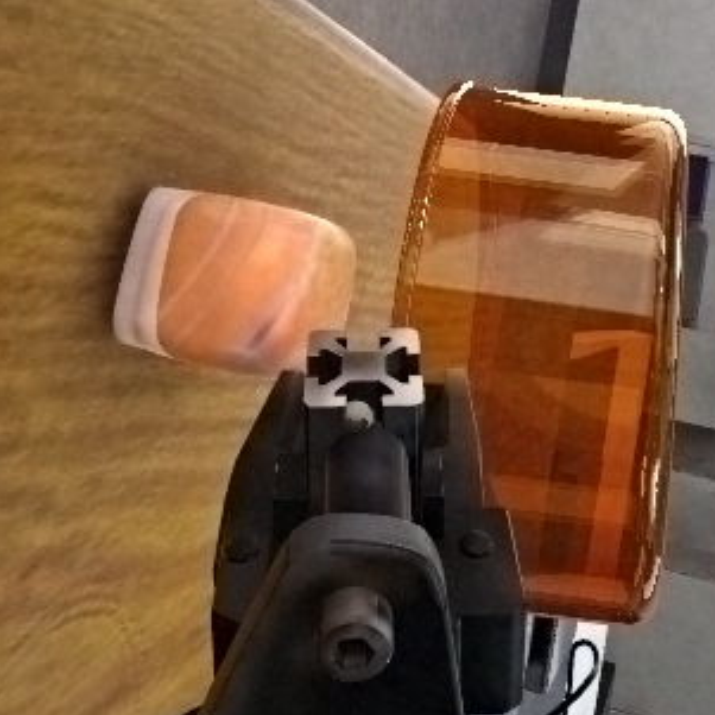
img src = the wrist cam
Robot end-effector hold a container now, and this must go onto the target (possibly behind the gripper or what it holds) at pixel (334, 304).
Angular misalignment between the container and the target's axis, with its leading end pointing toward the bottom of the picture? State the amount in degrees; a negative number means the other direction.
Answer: 5
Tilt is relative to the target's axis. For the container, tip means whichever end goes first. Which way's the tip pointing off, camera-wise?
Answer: Toward the camera.
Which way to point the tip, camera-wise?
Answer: Away from the camera.
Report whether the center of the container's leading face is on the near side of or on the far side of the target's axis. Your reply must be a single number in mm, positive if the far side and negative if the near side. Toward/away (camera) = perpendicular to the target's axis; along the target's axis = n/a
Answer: -8.8
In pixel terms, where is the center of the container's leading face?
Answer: [439, 329]
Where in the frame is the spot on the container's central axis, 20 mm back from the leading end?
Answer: [557, 343]
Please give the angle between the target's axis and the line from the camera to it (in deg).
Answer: 72
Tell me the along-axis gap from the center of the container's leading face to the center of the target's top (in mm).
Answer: 22.3
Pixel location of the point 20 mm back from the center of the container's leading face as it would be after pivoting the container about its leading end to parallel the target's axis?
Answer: [554, 354]
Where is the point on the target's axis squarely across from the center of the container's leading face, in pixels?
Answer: [451, 330]
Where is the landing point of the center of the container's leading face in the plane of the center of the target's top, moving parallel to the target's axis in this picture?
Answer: [319, 302]
